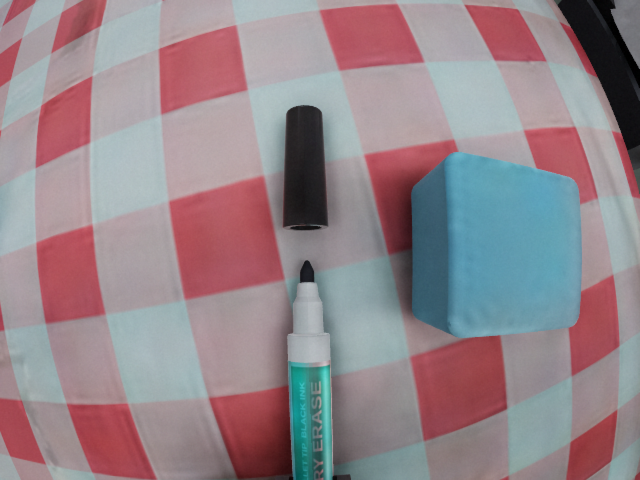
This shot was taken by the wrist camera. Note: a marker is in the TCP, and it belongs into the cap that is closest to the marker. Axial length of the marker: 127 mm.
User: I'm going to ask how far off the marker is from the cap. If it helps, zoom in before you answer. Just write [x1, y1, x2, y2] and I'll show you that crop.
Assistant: [210, 190, 370, 350]
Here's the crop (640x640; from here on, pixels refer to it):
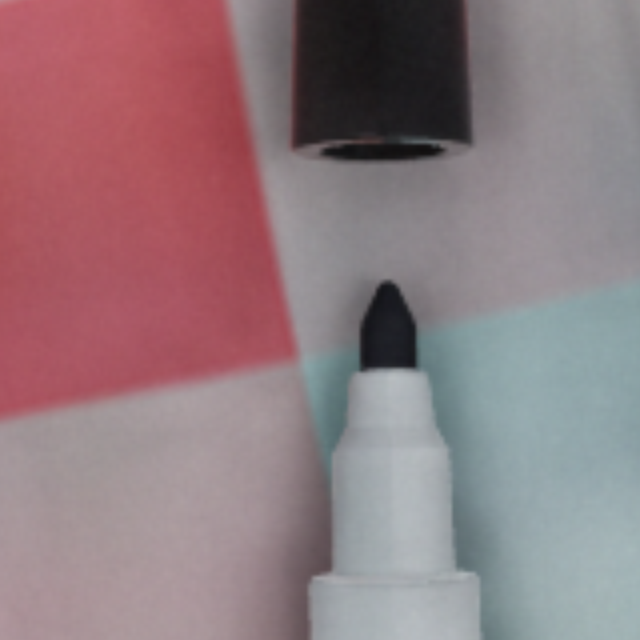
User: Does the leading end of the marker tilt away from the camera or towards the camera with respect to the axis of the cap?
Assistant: Away
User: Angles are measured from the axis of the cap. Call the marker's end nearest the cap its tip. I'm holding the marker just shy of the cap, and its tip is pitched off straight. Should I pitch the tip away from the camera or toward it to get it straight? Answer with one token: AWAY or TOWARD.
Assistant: TOWARD
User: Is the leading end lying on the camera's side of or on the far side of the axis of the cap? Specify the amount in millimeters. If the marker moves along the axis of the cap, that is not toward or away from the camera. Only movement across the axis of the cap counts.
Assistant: Can't tell exactly from this view: somewhere between 1.0 mm to the far side and 13.0 mm to the far side. I'd look again from closer, or from another side.
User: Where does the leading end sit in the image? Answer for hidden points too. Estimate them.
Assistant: (387, 281)
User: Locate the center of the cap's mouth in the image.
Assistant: (383, 151)
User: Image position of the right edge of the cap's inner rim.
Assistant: (446, 150)
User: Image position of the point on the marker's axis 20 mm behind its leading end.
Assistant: (392, 505)
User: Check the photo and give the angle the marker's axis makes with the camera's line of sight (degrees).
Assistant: 81
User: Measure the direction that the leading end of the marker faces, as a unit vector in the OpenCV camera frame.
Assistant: [-0.03, -0.98, 0.22]
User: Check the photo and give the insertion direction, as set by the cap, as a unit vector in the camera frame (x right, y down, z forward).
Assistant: [-0.02, -1.00, 0.10]
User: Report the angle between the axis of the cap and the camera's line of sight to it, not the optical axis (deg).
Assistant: 82
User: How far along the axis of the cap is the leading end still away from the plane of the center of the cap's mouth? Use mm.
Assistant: 11.3 mm
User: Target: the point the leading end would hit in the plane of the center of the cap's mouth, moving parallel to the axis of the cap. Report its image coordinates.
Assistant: (385, 157)
